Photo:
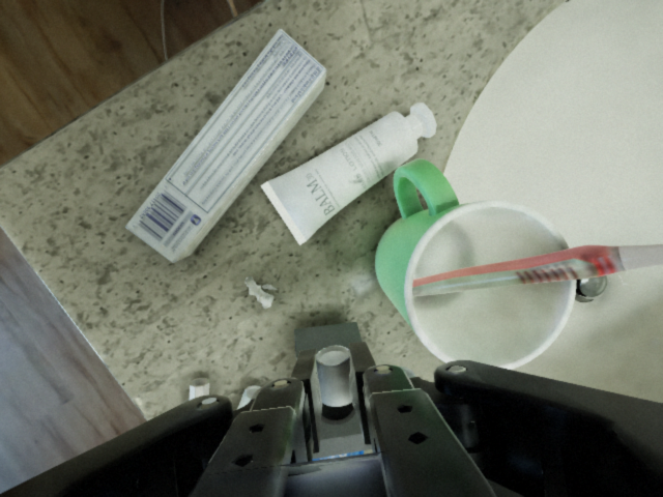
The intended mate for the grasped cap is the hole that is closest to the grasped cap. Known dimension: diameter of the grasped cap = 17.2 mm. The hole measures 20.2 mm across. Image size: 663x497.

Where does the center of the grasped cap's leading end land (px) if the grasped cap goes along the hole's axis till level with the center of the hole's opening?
(337, 426)

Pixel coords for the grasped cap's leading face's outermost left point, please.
(318, 394)

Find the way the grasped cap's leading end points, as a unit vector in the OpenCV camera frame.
[0.14, 0.97, 0.22]

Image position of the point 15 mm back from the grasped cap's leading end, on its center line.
(334, 360)

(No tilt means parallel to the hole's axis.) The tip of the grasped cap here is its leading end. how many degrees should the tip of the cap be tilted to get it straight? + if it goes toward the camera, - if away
-25°

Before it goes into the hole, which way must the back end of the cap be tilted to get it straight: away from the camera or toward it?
The back end must be tilted 25° toward the camera.

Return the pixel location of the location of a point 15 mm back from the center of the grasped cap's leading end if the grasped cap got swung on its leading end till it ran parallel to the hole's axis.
(339, 373)

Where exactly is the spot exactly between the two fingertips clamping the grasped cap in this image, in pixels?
(336, 369)

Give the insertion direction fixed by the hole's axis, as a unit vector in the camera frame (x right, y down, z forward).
[0.00, 0.78, 0.62]

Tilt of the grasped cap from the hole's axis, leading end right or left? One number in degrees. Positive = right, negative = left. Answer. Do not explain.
+9

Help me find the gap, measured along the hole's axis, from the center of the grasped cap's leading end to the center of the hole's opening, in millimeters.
33 mm

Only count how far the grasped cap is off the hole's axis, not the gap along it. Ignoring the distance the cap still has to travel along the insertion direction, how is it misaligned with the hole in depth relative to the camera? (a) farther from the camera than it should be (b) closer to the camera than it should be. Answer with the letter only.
b

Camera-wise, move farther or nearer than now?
Farther

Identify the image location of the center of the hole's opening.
(335, 399)

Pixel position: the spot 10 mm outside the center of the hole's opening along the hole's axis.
(335, 389)

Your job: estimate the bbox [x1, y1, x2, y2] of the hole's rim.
[315, 380, 354, 420]
